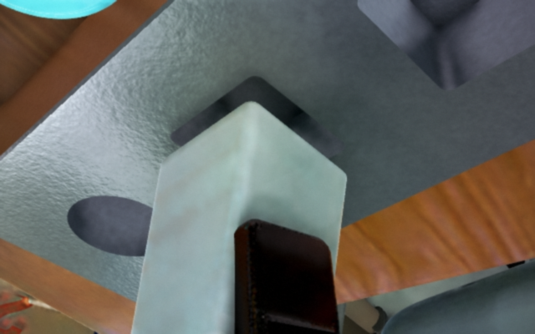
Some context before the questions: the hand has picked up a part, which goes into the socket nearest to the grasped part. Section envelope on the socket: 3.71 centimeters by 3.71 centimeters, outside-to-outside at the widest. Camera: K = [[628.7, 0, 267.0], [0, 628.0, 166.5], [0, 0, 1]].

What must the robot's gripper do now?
Shift the part 10.5 mm farther from the camera. Then guide it straight in.

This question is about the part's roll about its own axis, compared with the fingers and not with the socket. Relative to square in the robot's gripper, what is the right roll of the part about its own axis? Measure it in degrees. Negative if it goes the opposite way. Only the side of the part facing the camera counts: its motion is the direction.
7
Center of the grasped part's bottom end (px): (253, 167)
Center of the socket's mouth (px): (257, 142)
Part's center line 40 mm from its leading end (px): (232, 307)
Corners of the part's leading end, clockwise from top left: (158, 160), (251, 95), (351, 174), (255, 225)
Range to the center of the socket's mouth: 18.0 cm
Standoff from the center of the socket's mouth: 18.3 mm
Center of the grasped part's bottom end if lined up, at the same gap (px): (251, 192)
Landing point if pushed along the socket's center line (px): (259, 116)
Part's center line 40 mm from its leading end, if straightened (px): (236, 310)
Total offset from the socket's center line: 10.5 mm
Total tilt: 2 degrees
